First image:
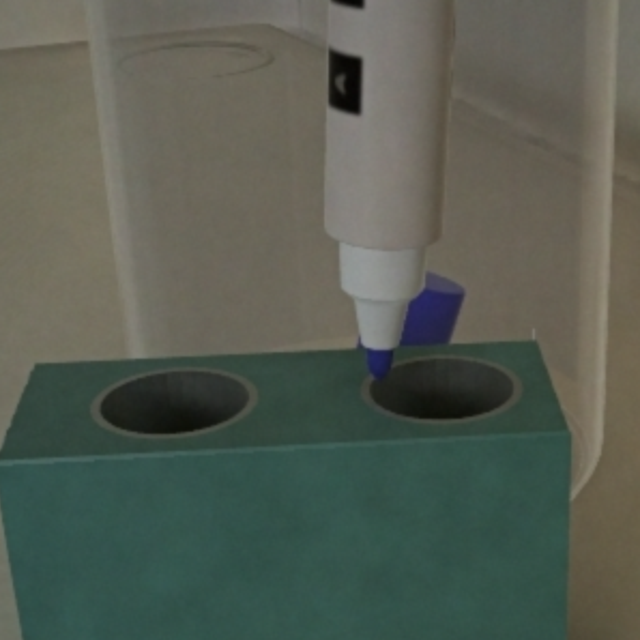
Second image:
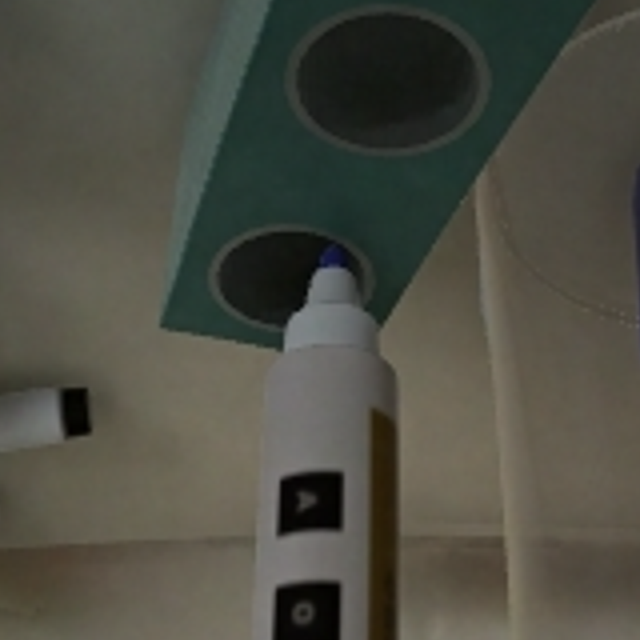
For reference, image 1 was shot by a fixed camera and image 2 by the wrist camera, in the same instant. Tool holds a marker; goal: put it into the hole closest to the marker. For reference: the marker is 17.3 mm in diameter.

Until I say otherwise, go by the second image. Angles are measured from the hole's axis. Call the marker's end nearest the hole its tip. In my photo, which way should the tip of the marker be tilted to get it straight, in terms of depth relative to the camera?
Away from the camera

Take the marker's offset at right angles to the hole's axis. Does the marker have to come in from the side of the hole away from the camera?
No

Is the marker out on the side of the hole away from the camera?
No

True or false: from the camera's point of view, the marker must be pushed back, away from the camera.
True

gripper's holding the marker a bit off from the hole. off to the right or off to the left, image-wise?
to the right

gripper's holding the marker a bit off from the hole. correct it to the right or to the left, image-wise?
to the left
